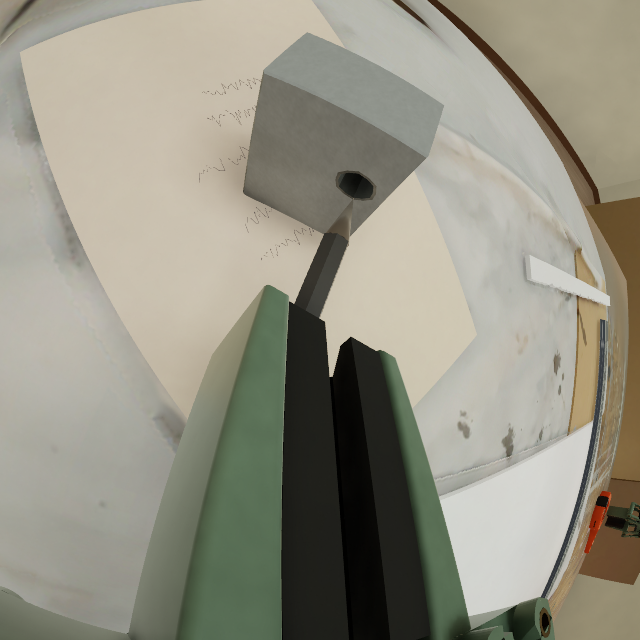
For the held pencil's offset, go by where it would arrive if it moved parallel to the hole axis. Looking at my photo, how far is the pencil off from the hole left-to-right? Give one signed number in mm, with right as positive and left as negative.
+1 mm

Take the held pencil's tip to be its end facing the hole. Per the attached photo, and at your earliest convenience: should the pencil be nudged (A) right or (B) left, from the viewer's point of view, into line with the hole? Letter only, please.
B

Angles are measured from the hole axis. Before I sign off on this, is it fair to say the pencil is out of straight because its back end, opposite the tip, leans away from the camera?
No

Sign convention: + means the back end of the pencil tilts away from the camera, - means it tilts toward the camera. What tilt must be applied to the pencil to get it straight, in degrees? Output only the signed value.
+3.3

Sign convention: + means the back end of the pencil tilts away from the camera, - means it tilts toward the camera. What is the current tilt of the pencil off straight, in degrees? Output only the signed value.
-3.3

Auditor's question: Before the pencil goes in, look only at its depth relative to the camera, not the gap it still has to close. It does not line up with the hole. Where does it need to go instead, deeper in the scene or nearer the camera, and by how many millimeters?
Nearer the camera, 2 mm

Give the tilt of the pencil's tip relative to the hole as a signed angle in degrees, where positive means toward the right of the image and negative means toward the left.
-2.0°

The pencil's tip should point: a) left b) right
b
